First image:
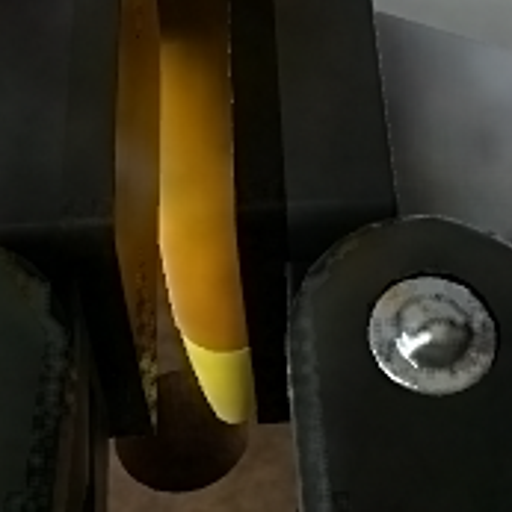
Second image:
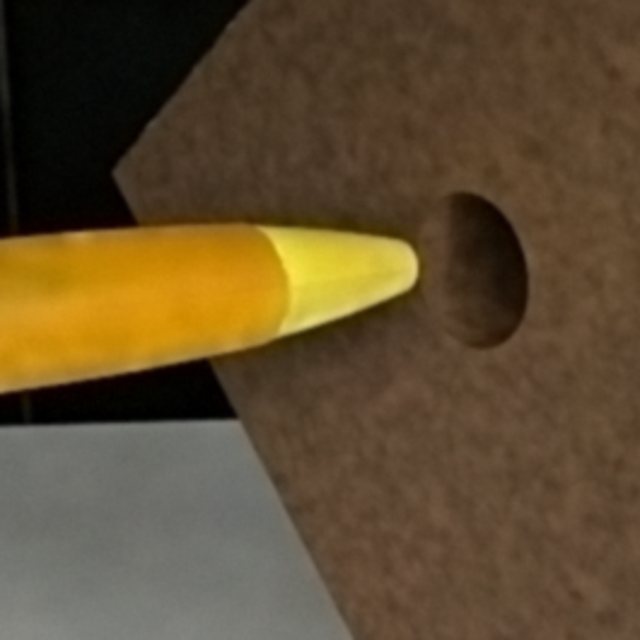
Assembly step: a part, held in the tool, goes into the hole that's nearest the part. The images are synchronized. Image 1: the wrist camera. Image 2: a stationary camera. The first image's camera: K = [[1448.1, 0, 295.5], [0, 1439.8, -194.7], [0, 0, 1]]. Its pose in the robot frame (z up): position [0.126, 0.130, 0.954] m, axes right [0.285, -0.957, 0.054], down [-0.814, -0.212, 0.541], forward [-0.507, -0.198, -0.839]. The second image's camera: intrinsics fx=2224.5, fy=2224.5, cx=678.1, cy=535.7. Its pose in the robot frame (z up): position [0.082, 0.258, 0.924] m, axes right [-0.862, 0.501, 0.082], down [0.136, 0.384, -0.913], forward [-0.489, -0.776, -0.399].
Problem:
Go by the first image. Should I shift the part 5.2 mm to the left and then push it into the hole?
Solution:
Not yet. Swing the part's tail end 4 degrees away from the viewer, pivoting on its leading end. Then make that move, and guide it straight in.
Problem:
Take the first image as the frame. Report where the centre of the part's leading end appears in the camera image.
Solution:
x=235, y=403
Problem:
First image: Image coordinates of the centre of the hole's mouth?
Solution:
x=182, y=428
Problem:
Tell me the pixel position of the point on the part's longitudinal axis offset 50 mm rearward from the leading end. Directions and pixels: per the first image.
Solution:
x=203, y=28
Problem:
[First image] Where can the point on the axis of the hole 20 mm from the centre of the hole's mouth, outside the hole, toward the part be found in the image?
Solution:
x=162, y=290
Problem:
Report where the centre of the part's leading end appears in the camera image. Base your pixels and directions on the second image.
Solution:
x=402, y=265
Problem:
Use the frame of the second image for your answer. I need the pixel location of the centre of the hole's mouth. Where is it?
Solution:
x=471, y=271
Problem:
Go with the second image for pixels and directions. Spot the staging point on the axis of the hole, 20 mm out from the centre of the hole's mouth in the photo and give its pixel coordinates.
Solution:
x=280, y=316
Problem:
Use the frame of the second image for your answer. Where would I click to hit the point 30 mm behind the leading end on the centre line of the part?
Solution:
x=91, y=304
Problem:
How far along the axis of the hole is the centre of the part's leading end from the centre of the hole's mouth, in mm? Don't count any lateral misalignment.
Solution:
2.8 mm
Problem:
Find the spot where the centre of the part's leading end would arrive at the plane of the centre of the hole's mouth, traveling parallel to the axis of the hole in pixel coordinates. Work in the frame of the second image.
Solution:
x=427, y=259
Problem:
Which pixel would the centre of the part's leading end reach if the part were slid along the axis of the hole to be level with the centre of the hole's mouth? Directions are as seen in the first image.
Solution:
x=237, y=421
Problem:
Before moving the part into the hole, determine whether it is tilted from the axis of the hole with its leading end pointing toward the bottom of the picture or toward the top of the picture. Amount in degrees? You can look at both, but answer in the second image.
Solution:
Down, 4 degrees
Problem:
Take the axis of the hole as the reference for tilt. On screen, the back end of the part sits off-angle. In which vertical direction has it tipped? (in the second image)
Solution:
Up
